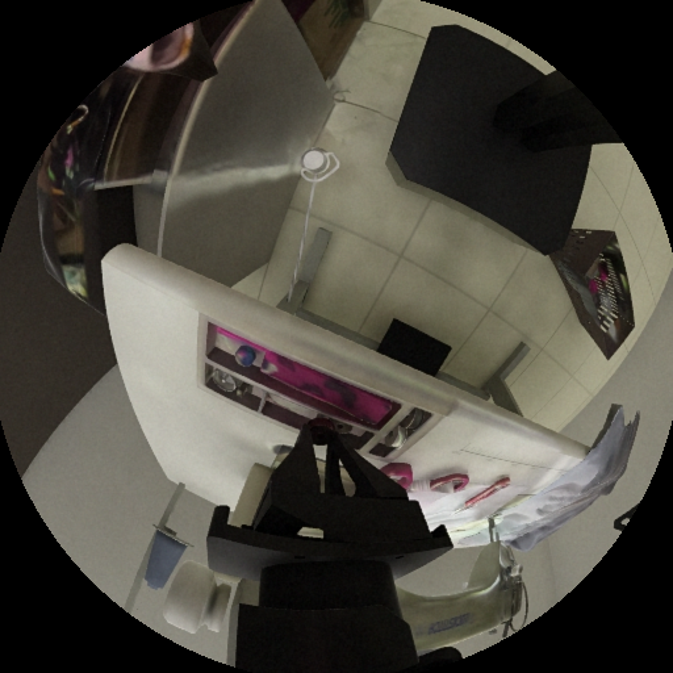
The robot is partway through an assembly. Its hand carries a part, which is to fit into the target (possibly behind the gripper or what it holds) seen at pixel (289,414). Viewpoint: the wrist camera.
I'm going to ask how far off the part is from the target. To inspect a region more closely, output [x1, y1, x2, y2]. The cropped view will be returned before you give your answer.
[180, 280, 420, 520]
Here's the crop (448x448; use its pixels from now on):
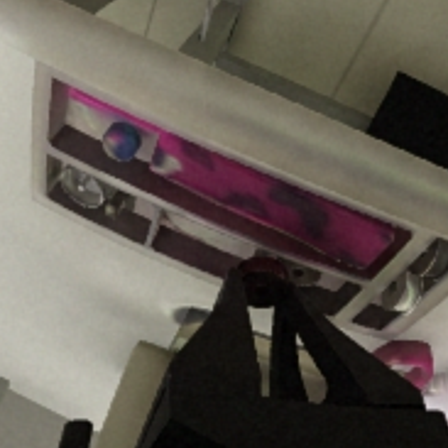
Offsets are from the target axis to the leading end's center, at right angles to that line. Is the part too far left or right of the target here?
right
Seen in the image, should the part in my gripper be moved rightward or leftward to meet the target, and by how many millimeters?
Leftward, 24.6 mm
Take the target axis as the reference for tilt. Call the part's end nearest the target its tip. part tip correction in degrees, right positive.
8
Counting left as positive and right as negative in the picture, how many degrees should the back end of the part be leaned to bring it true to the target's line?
8°
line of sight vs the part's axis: 45°
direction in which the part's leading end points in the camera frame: [-0.05, -0.40, 0.92]
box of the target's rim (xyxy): [148, 208, 265, 286]
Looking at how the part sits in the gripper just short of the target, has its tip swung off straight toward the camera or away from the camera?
Its tip has swung 10° away from the camera.
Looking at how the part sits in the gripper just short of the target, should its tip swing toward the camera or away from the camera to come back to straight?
Its tip should swing 10° toward the camera.
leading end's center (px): (261,275)
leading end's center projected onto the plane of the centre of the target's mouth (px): (265,256)
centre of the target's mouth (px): (203,250)
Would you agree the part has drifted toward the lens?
Yes
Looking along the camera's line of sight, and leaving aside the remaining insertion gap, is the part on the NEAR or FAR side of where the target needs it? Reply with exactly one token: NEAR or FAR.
NEAR
